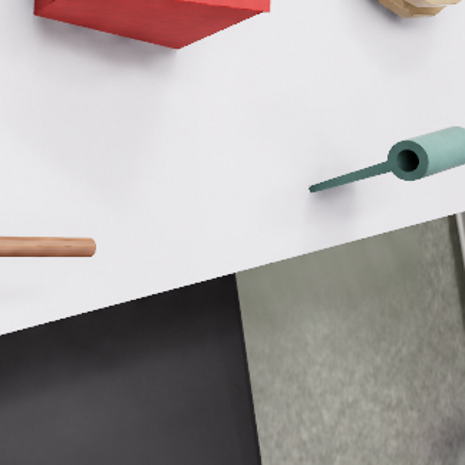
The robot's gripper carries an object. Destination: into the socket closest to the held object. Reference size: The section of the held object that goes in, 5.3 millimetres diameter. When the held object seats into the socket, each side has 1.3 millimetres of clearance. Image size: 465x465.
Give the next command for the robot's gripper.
Tilt the object's rear end 15° toward the bottom of the picture and 12° nearer to the camera, pivoting on its leading end. Shift the object 2 mm toward the bottom of the picture and 6 mm further from the camera. Then guide it straight in.
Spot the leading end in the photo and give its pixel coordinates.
(92, 247)
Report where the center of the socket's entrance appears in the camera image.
(407, 160)
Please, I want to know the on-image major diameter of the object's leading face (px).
20 px
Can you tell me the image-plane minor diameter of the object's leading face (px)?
10 px
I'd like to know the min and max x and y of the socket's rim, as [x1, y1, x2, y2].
[396, 149, 419, 171]
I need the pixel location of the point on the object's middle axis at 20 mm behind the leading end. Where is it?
(22, 246)
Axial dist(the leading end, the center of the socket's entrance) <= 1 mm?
No
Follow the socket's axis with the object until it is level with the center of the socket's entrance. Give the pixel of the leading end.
(420, 149)
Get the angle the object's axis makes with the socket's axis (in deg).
19°
